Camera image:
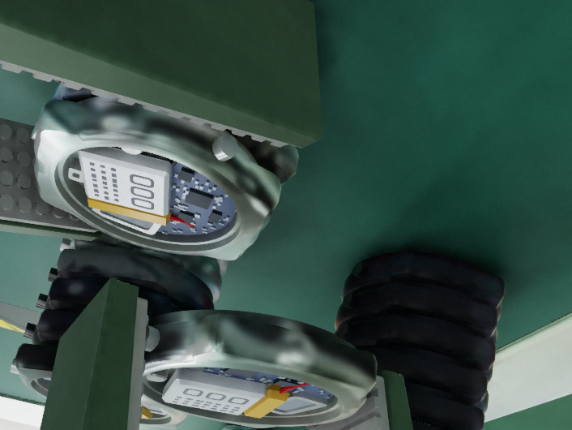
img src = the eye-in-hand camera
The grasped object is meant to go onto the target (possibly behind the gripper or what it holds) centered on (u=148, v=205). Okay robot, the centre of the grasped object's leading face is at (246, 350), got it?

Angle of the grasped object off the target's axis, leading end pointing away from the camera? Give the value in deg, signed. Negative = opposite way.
1

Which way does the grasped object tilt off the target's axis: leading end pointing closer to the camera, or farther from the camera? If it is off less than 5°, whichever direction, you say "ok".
ok

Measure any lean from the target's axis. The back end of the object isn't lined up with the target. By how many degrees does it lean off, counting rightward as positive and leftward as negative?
+5°

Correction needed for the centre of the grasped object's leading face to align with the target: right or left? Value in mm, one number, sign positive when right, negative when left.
-25.0

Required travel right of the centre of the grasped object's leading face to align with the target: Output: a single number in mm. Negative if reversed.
-25.0

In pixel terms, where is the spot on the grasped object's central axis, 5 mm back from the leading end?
(243, 376)

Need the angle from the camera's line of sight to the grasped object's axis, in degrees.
72°

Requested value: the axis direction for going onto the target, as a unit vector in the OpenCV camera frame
[0.22, -0.93, 0.31]

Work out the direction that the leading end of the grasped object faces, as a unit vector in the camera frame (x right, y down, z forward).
[0.12, -0.94, 0.31]

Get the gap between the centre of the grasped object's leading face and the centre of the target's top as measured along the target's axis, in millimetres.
24.8 mm

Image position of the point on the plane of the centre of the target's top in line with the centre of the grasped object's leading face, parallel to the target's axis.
(272, 234)

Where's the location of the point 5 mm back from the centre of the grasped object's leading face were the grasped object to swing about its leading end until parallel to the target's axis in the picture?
(240, 375)
